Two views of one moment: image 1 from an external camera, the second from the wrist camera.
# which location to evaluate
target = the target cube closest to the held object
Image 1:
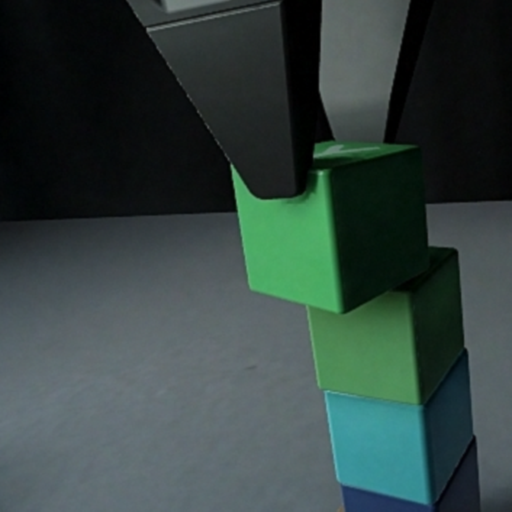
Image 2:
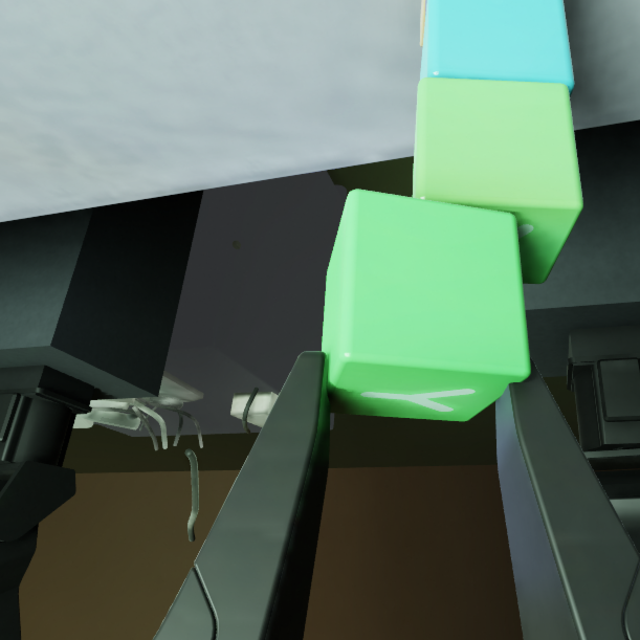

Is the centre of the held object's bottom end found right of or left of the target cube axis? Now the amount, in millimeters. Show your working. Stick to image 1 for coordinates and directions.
Leading end at (343, 279), target cube at (384, 263)
Gap along the axis ≈ 1.4 mm
Pushed straight on, it lands at (343, 285)
Its miss has a component of 42.9 px left
Scale that way ≈ 4.3 px/mm
Offset = 42.9 / 4.3 = 10.0 mm
Answer: 10.0 mm left

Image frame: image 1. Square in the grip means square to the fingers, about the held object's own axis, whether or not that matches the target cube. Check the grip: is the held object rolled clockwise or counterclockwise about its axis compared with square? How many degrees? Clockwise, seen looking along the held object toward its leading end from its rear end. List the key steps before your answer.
Across its leading end, its midline runs from (292, 304) to (385, 259)
Square in the fingers, that would run from (304, 306) to (374, 257)
So it's rolled about 13° clockwise
Answer: 13 degrees clockwise

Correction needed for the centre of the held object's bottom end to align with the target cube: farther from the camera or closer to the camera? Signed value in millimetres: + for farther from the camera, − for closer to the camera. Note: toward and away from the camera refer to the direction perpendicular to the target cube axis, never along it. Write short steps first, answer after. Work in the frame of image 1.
Image 1: leading end at (343, 279), target cube at (384, 263)
Image 2: leading end at (414, 244), target cube at (488, 248)
Let g be the gap along the axis, d the offset away from image 1's camera, and s the offset to the right in image 1
s ≈ -10.0 mm
In image 1 it looks -2.6 mm out along the axis: 0.93 g + 0.36 d + 0.01 s = -2.6
In image 2 it looks -13.6 mm across the axis (right is positive): 0.93 d + 0.38 s = -13.6
Solving: g = 1.4 mm, d = -10.5 mm
Answer: 10.5

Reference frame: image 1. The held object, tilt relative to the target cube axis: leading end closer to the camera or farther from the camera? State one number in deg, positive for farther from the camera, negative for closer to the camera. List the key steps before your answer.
Leading end at (343, 279)
20 mm back along its center line: (333, 194)
If it were straight, that would be at (332, 194)
The difference has a component of 0.5 px farther from the camera
At about 1.1 px/mm, that's 0.5 / 1.1 = 0.5 mm
Its rear end leans asin(0.5 / 20) = 1° that way, so its leading end points closer to the camera
Answer: -1

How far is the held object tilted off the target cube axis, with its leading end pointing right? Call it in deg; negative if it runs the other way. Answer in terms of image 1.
-1

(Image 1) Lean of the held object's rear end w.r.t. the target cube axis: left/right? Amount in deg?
1 degree right

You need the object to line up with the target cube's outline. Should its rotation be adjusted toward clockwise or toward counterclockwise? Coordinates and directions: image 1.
It should be adjusted toward counterclockwise.
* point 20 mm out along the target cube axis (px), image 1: (376, 185)
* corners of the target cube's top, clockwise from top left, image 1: (299, 281), (362, 240), (460, 246), (412, 293)
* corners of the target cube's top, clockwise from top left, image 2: (414, 199), (587, 206), (545, 286), (409, 281)
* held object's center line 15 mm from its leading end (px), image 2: (414, 317)
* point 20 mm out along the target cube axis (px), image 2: (492, 344)
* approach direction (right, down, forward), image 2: [0.02, -0.90, 0.43]
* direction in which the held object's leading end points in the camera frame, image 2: [-0.01, -0.90, 0.43]
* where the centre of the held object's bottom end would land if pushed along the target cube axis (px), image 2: (414, 237)

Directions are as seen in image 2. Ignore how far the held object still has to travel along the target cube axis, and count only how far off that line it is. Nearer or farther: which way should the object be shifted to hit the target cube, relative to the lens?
Farther
